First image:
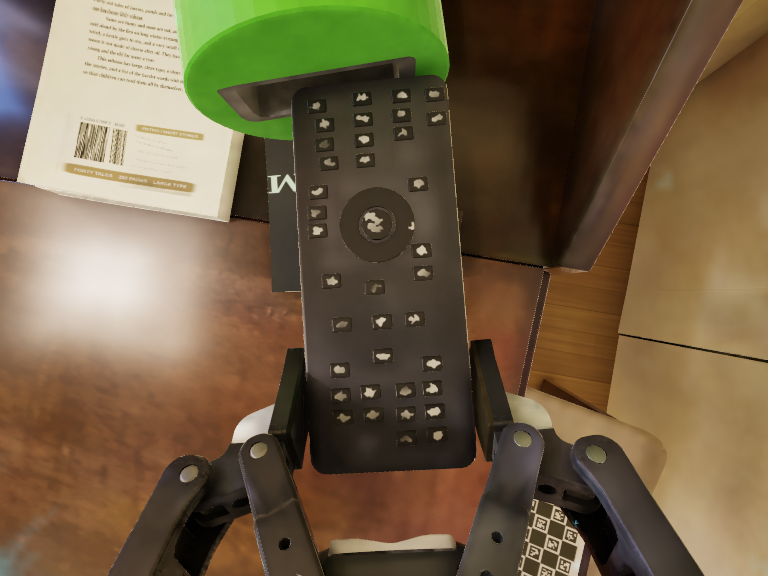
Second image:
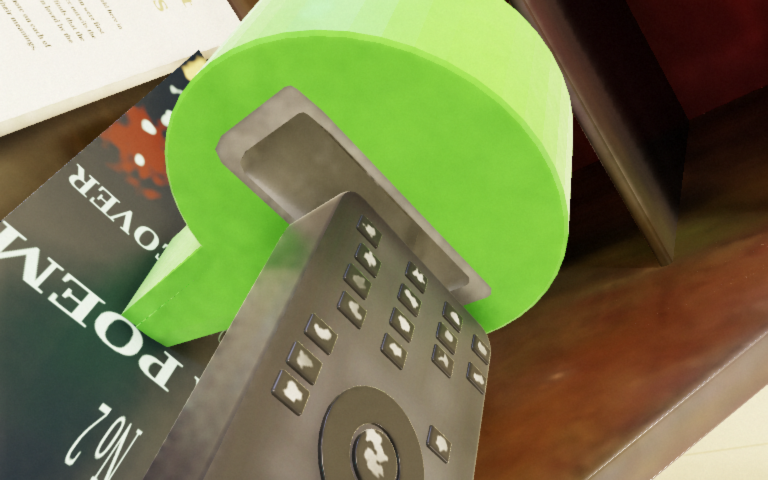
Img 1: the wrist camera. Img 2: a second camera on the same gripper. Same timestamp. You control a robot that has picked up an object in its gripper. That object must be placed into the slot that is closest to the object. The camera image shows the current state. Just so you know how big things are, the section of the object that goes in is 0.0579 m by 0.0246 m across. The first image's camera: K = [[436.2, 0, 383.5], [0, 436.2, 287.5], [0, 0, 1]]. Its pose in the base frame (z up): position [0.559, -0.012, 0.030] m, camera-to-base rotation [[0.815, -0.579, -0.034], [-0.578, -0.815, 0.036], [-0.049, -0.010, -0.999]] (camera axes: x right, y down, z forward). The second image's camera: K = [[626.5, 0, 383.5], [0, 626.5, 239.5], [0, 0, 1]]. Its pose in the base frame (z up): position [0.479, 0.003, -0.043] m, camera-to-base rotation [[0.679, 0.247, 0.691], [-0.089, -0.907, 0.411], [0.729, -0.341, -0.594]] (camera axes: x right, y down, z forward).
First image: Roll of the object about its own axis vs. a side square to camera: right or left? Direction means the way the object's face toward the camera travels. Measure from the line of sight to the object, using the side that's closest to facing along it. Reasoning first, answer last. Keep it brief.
Across its leading end, its midline runs from (302, 101) to (438, 88)
Square to the camera, that would run from (301, 99) to (438, 90)
So it's rolled about 3° left
Final answer: left

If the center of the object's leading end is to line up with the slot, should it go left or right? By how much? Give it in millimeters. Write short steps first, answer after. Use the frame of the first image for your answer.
Leading end at (369, 95), slot at (322, 93)
Gap along the axis ≈ 2.4 mm
Pushed straight in, it lands at (369, 88)
Its miss has a component of 46.7 px right
Scale that way ≈ 2.57 px/mm
Offset = 46.7 / 2.57 = 18.2 mm
Final answer: 18.2 mm left

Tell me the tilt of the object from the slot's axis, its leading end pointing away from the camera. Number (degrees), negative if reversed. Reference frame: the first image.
+3

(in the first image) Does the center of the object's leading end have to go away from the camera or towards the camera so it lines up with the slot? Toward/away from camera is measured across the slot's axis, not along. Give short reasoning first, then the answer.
The first image: leading end at (369, 95), slot at (322, 93)
The second image: leading end at (393, 280), slot at (356, 223)
Let g be the gap along the axis, d the offset away from the first image's camera, and s the offset to the right in the first image
s ≈ 18.1 mm
In the first image it looks 2.4 mm out along the axis: 0.9 g + 0.43 d - 0.02 s = 2.4
In the second image it looks 13.8 mm across the axis (right is positive): -0.58 d + 0.81 s = 13.8
Solving: g = 2.4 mm, d = 1.5 mm
Final answer: towards

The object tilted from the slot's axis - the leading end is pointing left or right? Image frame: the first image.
right

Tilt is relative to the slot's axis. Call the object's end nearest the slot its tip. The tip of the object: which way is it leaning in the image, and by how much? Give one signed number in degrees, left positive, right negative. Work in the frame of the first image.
-4°

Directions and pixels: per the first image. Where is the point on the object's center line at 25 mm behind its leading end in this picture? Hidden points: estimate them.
(374, 157)

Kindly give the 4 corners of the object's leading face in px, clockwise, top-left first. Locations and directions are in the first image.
(294, 86), (440, 71), (437, 102), (309, 115)

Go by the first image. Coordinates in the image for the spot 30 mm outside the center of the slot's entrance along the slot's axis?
(333, 169)

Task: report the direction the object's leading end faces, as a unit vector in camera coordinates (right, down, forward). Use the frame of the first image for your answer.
[-0.07, -0.99, 0.07]

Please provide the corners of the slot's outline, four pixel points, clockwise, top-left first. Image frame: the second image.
(231, 161), (305, 108), (474, 282), (395, 311)

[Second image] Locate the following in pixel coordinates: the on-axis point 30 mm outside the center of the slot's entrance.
(318, 320)

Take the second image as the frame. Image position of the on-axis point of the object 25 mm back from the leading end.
(368, 355)

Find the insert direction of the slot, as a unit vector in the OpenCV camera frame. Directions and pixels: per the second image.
[0.23, -0.69, 0.68]

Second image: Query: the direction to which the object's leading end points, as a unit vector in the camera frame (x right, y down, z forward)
[0.23, -0.63, 0.74]

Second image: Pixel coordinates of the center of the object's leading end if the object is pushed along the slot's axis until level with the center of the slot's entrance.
(395, 273)
